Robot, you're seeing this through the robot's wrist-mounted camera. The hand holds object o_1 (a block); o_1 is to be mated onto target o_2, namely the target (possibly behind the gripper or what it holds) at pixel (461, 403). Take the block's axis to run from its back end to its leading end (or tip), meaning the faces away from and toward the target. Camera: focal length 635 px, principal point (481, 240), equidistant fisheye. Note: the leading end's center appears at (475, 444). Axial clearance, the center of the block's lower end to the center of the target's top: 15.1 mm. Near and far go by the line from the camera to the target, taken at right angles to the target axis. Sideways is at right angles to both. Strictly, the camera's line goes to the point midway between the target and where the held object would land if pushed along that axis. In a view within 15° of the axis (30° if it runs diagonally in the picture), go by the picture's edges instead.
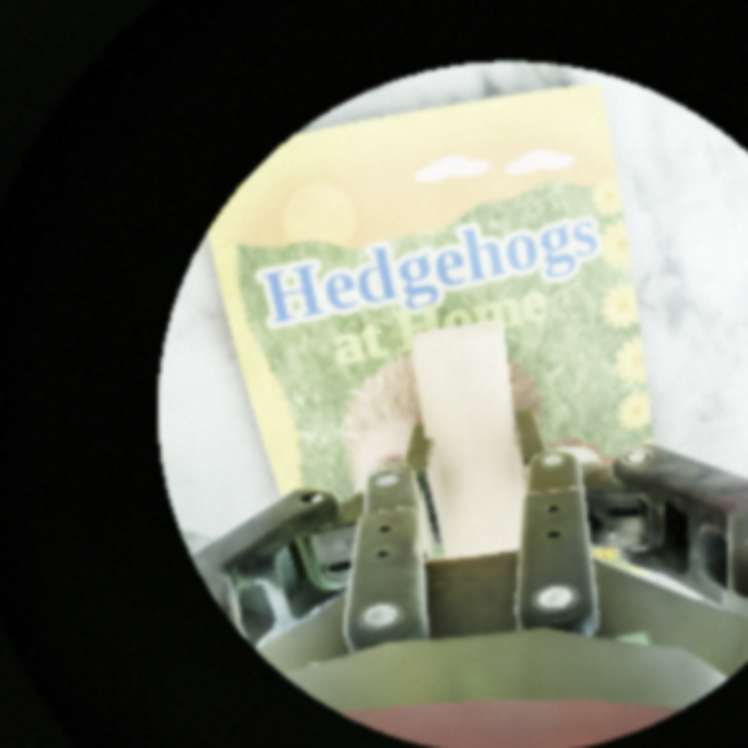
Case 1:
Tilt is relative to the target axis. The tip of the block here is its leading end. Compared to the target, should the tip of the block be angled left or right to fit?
Left.
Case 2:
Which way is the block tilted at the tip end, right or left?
Right
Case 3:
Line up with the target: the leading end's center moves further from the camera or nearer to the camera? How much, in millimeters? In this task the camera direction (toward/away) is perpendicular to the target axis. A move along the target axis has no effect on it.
8.0 mm nearer
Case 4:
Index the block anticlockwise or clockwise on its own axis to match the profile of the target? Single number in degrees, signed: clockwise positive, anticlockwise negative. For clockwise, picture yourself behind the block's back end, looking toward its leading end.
-4
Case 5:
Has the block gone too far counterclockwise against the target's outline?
No
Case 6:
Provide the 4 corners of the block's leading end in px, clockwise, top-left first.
(416, 329), (501, 319), (529, 542), (452, 551)
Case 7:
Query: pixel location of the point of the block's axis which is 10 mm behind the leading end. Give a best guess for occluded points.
(475, 457)
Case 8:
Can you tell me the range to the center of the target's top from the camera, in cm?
20.5 cm
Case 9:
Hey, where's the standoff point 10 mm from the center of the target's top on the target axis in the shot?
(467, 413)
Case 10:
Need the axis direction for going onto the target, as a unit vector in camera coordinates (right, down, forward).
[-0.22, -0.08, 0.97]
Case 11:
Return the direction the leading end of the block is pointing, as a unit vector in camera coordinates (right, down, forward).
[-0.01, -0.09, 1.00]
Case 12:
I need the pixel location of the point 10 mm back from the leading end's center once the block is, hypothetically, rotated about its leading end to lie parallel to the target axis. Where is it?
(482, 457)
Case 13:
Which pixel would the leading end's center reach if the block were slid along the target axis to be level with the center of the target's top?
(465, 426)
